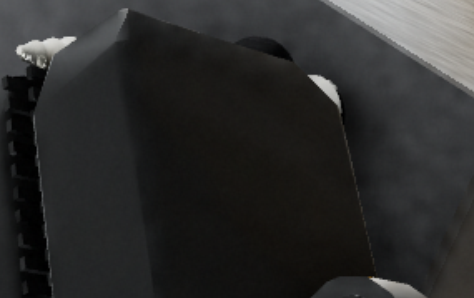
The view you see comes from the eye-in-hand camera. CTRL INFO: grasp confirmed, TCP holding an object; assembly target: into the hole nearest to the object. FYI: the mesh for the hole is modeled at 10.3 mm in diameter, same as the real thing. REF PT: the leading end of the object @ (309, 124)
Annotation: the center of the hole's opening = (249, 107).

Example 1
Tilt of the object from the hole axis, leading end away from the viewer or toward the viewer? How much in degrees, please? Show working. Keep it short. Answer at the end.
If it were straight, the object would be seen about 44° from end-on
It's seen about 43° from end-on
Its back end leans 44 - 43 = 1° toward the viewer, so its leading end points away from the viewer
So: 1° away
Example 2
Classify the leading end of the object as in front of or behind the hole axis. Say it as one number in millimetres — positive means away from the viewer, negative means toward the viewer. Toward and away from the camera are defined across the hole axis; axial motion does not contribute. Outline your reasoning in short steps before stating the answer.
Leading end at (309, 124), hole at (249, 107)
Gap along the axis ≈ 0.3 mm
Pushed straight in, it lands at (312, 124)
Its miss has a component of 65.4 px toward the viewer
Scale that way ≈ 10.17 px/mm
Offset = 65.4 / 10.17 = 6.4 mm
So: -6.4
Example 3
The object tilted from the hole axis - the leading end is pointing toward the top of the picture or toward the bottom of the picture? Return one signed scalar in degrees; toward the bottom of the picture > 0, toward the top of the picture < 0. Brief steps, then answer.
Leading end at (309, 124)
20 mm back along its center line: (89, 68)
If it were straight, that would be at (84, 84)
The difference has a component of 16.8 px toward the top of the picture
At about 16.63 px/mm, that's 16.8 / 16.63 = 1.0 mm
Its back end leans asin(1.0 / 20) = 3° that way, so its leading end points toward the bottom of the picture
So: 3
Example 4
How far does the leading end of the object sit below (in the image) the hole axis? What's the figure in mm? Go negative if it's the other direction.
0.4
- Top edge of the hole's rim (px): (262, 35)
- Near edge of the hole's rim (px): (300, 116)
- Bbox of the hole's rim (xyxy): [199, 35, 301, 179]
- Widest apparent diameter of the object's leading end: 97 px
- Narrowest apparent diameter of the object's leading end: 71 px
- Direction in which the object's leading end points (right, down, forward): [0.67, 0.21, 0.71]
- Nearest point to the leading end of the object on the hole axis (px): (246, 106)
